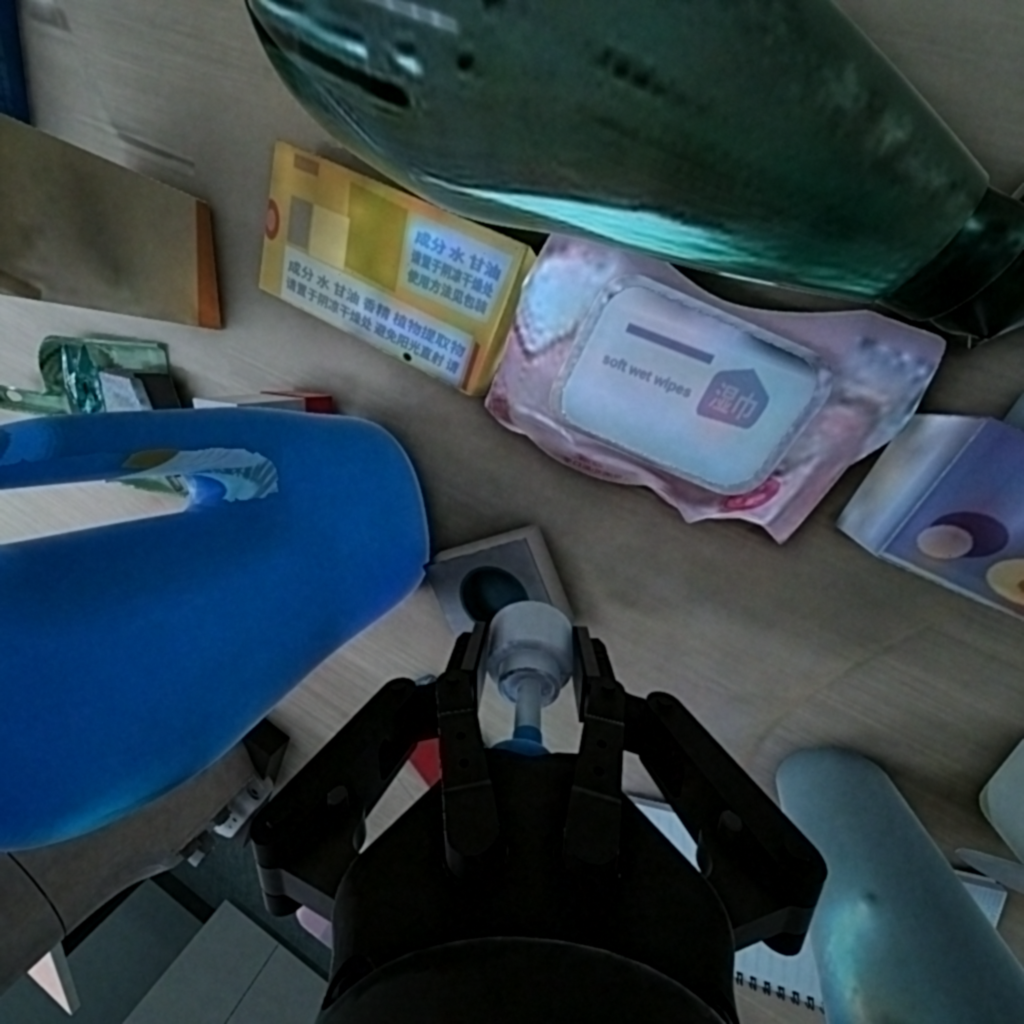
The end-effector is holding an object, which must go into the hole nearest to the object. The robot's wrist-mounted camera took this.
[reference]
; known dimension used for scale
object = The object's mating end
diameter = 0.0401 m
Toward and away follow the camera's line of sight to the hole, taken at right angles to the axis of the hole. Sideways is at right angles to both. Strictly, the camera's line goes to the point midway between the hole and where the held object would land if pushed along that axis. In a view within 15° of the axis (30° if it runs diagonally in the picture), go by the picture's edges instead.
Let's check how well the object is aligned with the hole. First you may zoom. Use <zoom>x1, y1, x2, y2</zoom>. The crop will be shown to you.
<zoom>420, 490, 750, 820</zoom>
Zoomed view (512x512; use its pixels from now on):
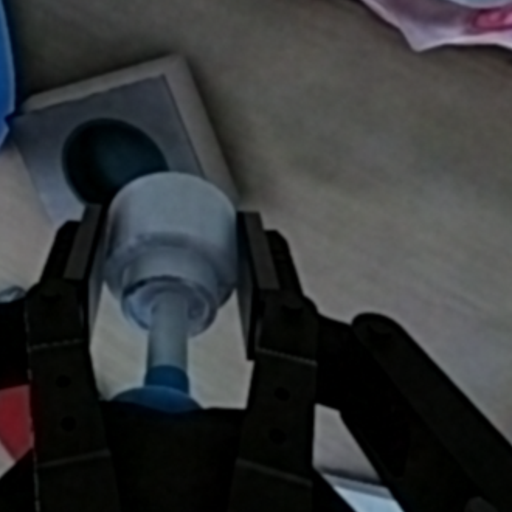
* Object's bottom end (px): (171, 221)
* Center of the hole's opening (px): (114, 171)
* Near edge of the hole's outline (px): (136, 133)
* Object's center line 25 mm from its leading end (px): (170, 287)
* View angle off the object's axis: 44.4°
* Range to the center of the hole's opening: 24.3 cm
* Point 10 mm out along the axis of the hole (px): (104, 185)
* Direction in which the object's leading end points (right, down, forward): [0.06, -0.46, 0.89]
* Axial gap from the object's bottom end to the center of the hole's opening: 36.0 mm
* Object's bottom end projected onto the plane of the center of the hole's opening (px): (199, 165)

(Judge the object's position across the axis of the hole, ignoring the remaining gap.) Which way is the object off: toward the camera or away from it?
Toward the camera, 23.7 mm.

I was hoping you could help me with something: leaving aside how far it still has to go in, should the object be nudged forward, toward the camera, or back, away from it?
back

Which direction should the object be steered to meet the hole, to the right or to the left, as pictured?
It should be steered to the left.

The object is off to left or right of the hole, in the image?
Right
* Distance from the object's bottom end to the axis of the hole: 35.1 mm
